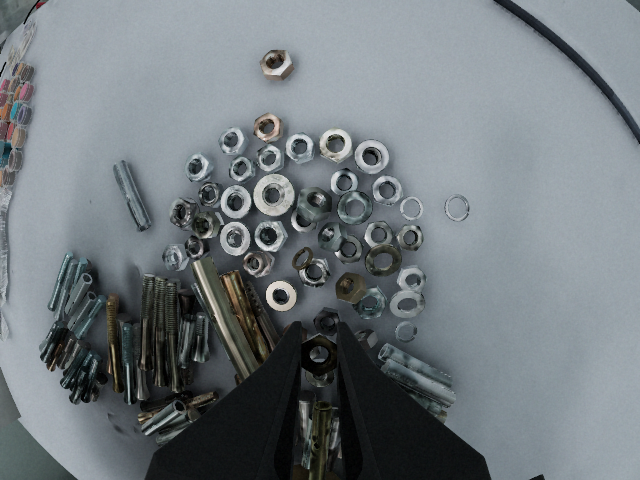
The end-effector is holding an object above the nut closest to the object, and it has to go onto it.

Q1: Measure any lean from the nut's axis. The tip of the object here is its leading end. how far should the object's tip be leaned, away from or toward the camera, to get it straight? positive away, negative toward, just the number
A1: -19.3°
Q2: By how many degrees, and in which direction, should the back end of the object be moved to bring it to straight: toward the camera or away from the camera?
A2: 19.3°, away from the camera
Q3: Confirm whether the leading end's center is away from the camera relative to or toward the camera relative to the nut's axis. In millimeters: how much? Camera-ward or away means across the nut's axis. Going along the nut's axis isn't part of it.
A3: away, 3.7 mm
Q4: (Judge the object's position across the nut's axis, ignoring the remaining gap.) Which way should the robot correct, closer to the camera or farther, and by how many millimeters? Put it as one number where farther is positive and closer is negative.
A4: -3.7 mm
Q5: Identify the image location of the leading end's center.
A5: x=318, y=353
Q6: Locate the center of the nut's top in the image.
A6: x=327, y=323
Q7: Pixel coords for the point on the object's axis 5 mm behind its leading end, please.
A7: x=319, y=355
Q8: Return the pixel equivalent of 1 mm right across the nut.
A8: 2.1
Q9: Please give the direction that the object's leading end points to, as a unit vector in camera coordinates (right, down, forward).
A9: [-0.02, 0.23, 0.97]
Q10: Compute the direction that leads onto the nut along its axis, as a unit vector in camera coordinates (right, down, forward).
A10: [0.13, -0.07, 0.99]
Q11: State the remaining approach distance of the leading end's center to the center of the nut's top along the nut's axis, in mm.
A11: 24.4 mm
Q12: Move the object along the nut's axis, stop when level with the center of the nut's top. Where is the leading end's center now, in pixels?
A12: x=325, y=330
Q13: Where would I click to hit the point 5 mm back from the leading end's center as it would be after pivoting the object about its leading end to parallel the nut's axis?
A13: x=317, y=358
